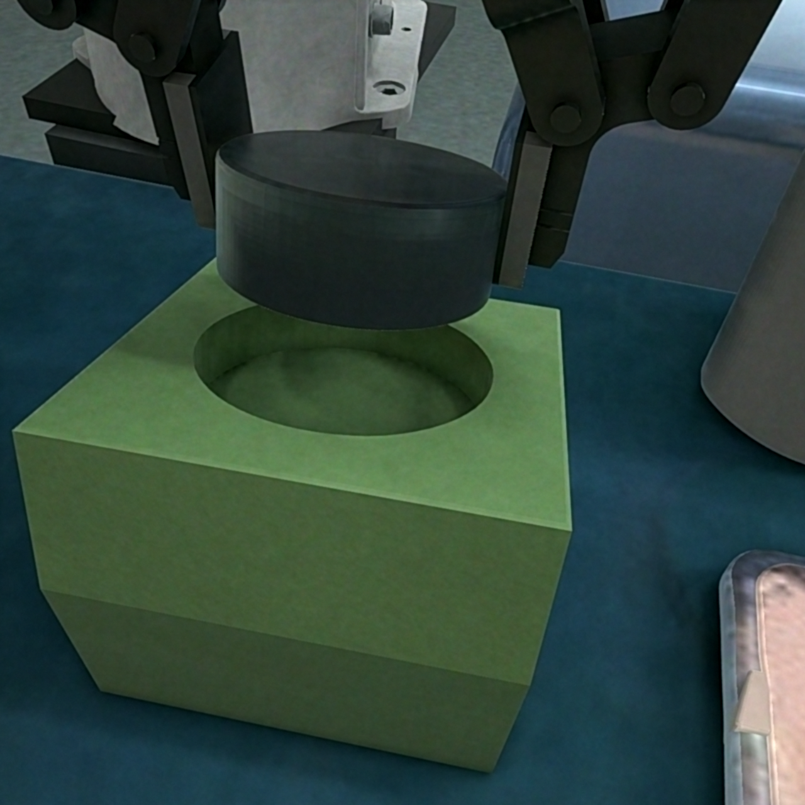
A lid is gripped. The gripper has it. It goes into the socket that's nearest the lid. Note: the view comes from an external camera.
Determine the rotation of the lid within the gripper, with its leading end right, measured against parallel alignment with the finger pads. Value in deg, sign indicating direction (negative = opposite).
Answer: 0

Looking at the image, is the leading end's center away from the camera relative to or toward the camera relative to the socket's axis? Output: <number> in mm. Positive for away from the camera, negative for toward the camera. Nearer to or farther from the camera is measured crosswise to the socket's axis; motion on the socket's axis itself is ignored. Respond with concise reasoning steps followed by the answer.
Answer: Leading end at (355, 272), socket at (346, 355)
Gap along the axis ≈ 16.6 mm
Pushed straight in, it lands at (350, 339)
Its miss has a component of 16.0 px away from the camera
Scale that way ≈ 1.9 px/mm
Offset = 16.0 / 1.9 = 8.4 mm
Answer: 8.4

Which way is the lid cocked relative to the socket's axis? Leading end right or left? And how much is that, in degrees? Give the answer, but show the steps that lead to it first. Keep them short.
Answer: Leading end at (355, 272)
20 mm back along its center line: (364, 183)
If it were straight, that would be at (362, 182)
The difference has a component of 2.5 px right
At about 4.75 px/mm, that's 2.5 / 4.75 = 0.5 mm
Its back end leans asin(0.5 / 20) = 1° that way, so its leading end points left
Answer: Left, 1 deg

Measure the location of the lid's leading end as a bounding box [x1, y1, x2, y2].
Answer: [216, 228, 489, 331]

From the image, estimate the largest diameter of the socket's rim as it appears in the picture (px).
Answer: 300 px

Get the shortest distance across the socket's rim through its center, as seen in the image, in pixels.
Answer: 136 px

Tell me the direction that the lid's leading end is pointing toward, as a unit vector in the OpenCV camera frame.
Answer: [-0.13, 0.86, 0.49]
